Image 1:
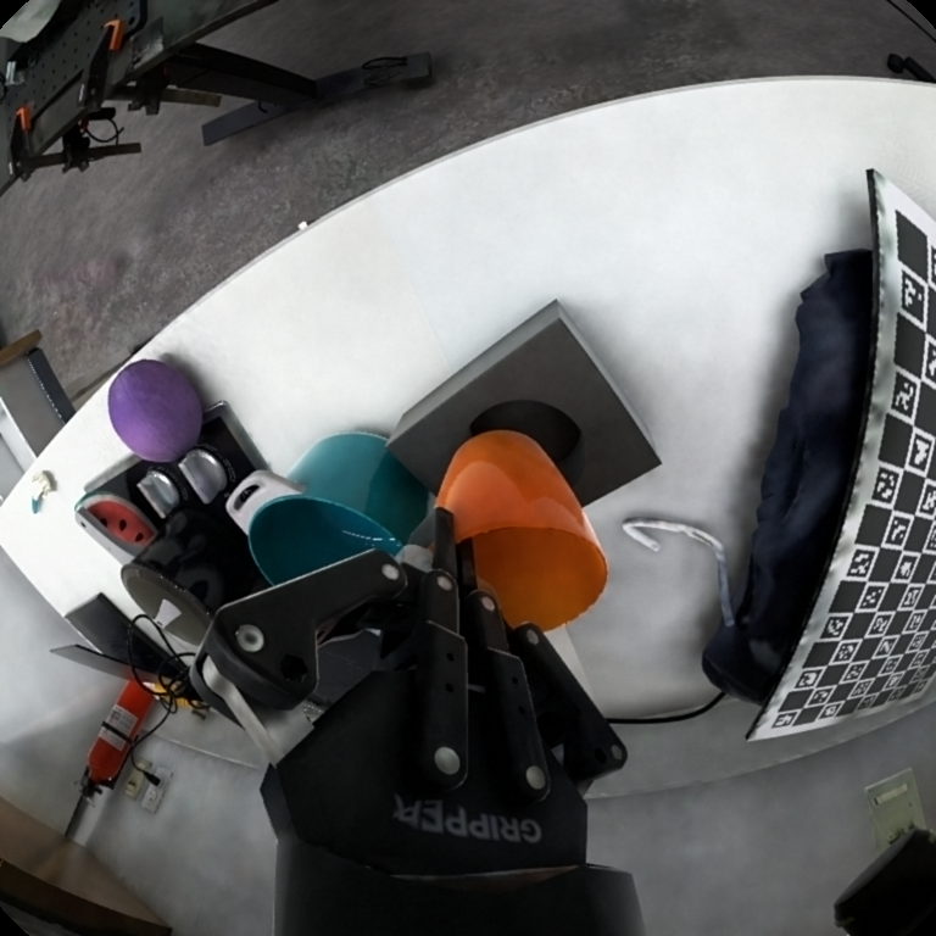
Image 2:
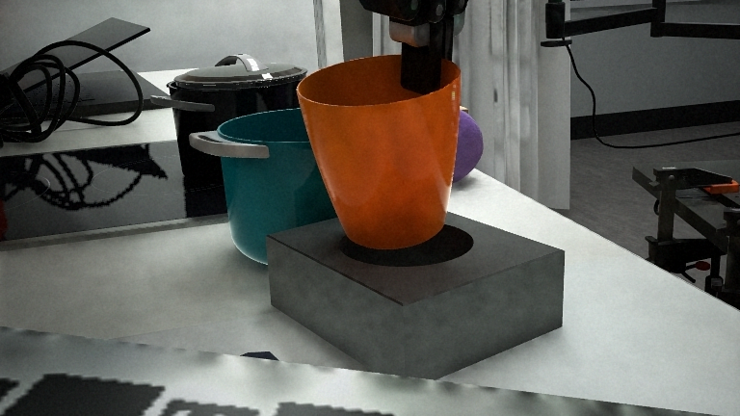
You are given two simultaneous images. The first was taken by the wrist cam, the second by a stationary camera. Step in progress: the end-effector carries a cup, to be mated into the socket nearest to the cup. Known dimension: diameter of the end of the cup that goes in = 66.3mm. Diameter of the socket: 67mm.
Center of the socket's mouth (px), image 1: (523, 457)
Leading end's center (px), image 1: (498, 469)
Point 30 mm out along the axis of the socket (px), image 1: (521, 491)
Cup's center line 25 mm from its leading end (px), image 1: (503, 501)
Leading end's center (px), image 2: (394, 225)
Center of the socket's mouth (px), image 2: (405, 241)
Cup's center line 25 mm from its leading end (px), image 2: (389, 181)
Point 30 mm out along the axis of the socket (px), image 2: (404, 184)
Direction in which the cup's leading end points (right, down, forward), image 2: [0.12, 0.89, 0.45]
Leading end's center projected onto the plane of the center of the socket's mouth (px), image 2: (395, 233)
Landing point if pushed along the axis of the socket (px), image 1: (499, 464)

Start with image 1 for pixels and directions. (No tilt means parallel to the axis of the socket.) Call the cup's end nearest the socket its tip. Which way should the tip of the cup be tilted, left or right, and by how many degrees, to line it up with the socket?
Right, 10 degrees

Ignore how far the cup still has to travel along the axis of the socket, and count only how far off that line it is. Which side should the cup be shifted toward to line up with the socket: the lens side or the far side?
the lens side

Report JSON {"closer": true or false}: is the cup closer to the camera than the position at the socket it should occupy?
{"closer": false}

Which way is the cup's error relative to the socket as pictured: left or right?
Left

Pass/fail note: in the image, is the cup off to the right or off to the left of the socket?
Off to the left

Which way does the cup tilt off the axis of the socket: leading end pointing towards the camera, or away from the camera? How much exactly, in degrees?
3 degrees towards

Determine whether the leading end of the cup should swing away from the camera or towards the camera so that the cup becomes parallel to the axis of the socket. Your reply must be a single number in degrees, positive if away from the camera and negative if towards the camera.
3

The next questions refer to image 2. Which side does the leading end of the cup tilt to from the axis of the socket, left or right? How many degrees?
4 degrees right

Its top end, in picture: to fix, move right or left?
right
